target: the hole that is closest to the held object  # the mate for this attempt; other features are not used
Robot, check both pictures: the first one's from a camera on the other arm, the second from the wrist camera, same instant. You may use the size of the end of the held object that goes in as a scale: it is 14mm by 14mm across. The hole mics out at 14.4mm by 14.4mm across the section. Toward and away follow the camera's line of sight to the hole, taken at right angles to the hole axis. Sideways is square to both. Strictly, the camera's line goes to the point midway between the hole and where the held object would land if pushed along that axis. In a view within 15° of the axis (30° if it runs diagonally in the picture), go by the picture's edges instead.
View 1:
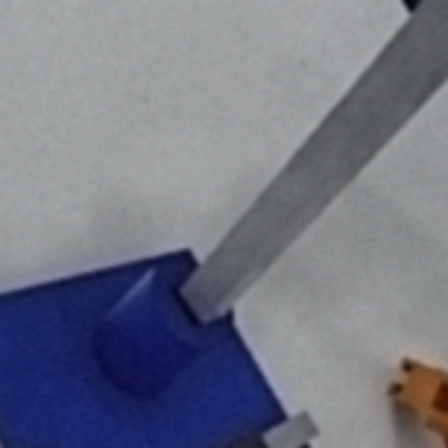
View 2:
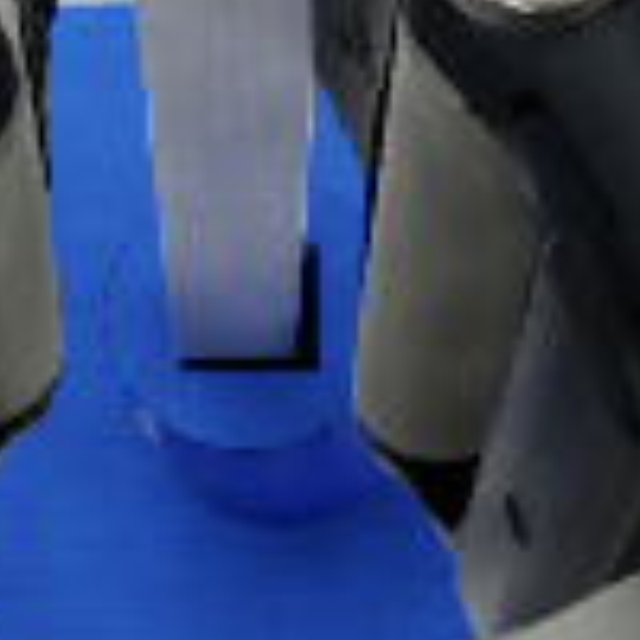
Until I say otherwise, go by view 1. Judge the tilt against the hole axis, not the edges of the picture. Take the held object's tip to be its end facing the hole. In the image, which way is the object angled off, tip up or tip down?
Tip down
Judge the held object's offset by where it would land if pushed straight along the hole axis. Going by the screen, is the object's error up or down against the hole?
The error is down on the screen.
